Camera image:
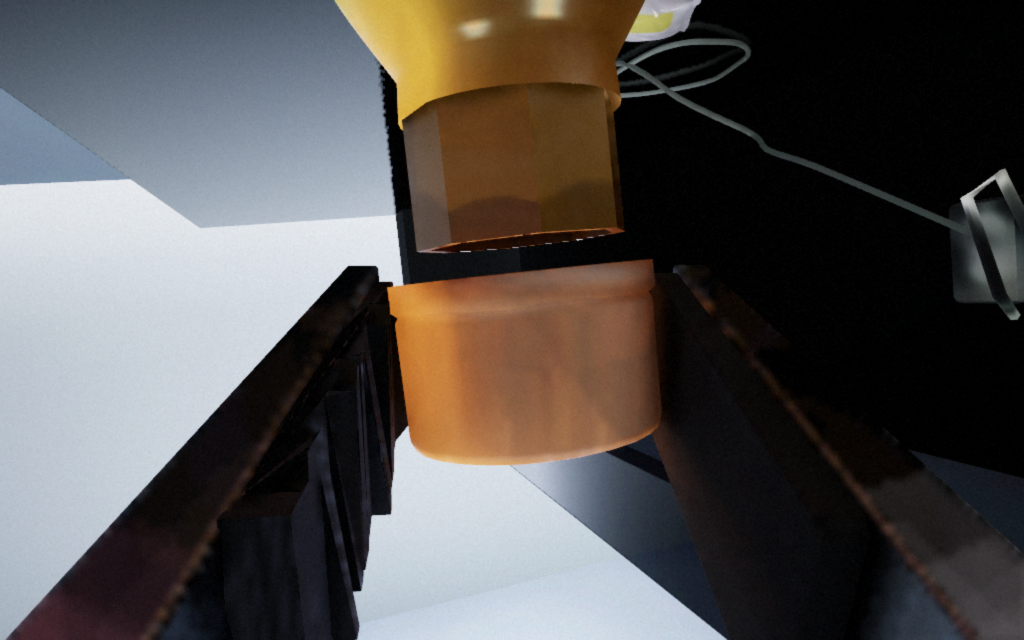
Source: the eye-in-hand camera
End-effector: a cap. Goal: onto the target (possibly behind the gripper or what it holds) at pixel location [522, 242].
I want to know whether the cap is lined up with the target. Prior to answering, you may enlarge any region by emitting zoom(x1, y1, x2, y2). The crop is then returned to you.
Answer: zoom(310, 130, 710, 530)
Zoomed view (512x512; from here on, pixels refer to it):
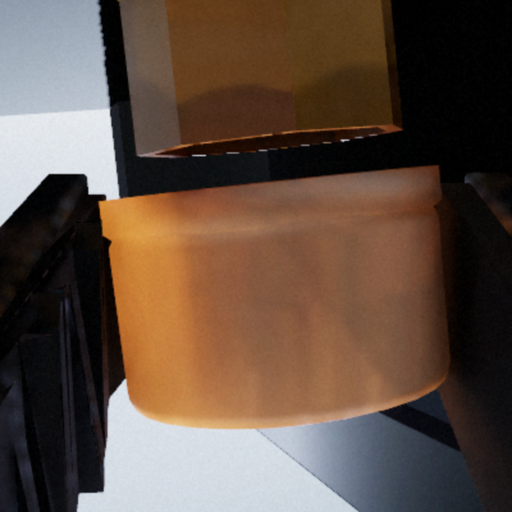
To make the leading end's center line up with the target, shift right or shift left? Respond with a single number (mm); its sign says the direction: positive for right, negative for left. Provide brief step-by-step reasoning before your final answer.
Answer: Leading end at (267, 184), target at (271, 144)
Gap along the axis ≈ 3.8 mm
Pushed straight on, it lands at (263, 143)
Its miss has a component of 7.8 px left
Scale that way ≈ 10.67 px/mm
Offset = 7.8 / 10.67 = 0.7 mm
Answer: +0.7
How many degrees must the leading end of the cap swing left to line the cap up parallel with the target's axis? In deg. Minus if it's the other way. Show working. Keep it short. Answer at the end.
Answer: Leading end at (267, 184)
10 mm back along its center line: (279, 291)
If it were straight, that would be at (278, 291)
The difference has a component of 0.6 px right
At about 10.74 px/mm, that's 0.6 / 10.74 = 0.1 mm
Its tail end leans asin(0.1 / 10) = 1° that way, so its leading end points left
Answer: -1
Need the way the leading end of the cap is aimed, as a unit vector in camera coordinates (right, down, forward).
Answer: [-0.11, -0.99, -0.06]
